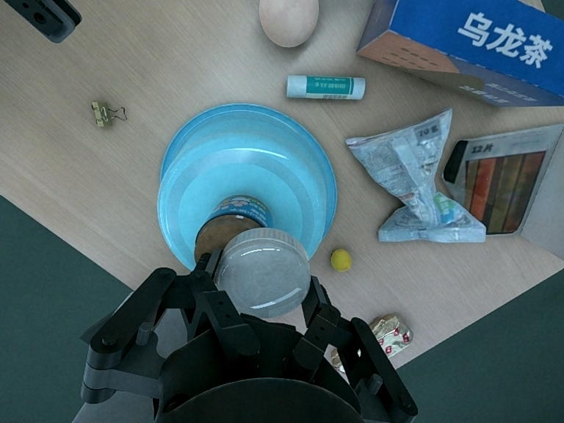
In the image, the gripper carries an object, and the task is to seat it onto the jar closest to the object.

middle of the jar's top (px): [231, 257]
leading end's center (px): [264, 265]
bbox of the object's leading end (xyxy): [220, 227, 308, 298]
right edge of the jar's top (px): [268, 264]
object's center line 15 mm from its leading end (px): [264, 278]
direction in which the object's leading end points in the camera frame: [-0.02, -0.42, 0.91]
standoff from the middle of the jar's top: 8.9 mm
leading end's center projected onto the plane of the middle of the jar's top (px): [265, 259]
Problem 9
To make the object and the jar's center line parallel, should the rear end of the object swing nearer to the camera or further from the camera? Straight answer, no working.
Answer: nearer
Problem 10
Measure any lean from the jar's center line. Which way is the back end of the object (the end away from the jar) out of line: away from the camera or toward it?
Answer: Away from the camera
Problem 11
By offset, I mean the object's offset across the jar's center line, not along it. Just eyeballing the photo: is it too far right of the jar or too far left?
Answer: It's too far right.
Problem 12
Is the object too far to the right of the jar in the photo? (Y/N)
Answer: Y
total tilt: 2.7°
